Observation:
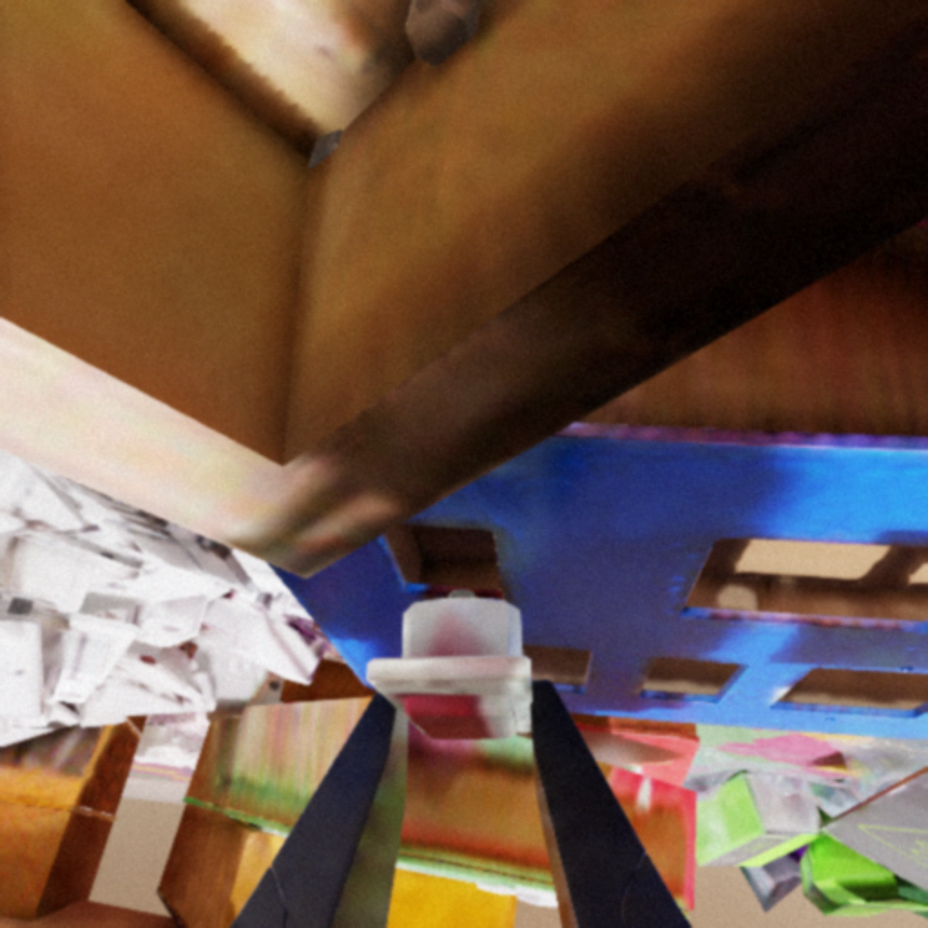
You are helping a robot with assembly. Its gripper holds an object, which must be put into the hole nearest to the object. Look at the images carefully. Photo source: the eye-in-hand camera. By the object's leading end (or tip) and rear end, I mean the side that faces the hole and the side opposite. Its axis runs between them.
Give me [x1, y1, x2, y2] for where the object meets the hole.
[250, 520, 600, 870]
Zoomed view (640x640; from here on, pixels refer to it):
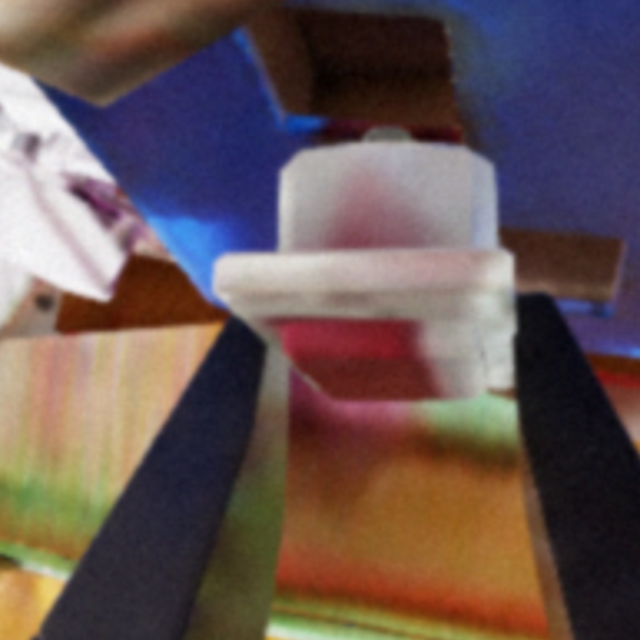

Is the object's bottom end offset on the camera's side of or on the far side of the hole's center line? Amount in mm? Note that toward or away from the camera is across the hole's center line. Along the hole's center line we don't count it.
Far side, 3.9 mm

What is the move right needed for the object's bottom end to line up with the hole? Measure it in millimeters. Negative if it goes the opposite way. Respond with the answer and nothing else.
-4.7

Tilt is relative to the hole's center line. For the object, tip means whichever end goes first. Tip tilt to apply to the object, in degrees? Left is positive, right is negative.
-7.1°

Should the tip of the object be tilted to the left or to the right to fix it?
The tip should be tilted to the right.

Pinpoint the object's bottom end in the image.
x=393, y=153

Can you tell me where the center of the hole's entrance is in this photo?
x=355, y=81

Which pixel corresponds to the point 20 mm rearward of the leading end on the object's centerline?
x=395, y=361

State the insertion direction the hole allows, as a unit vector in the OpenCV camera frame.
[0.11, -0.86, 0.50]

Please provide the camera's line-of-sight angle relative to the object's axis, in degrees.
73.2°

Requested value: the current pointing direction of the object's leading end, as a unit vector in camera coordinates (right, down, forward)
[-0.01, -0.88, 0.47]

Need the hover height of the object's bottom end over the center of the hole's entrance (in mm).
5.6 mm

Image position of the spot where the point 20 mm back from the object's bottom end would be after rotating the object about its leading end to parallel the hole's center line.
x=369, y=358

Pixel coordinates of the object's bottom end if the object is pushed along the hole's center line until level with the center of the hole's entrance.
x=399, y=101

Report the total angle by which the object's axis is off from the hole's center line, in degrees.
7.4°
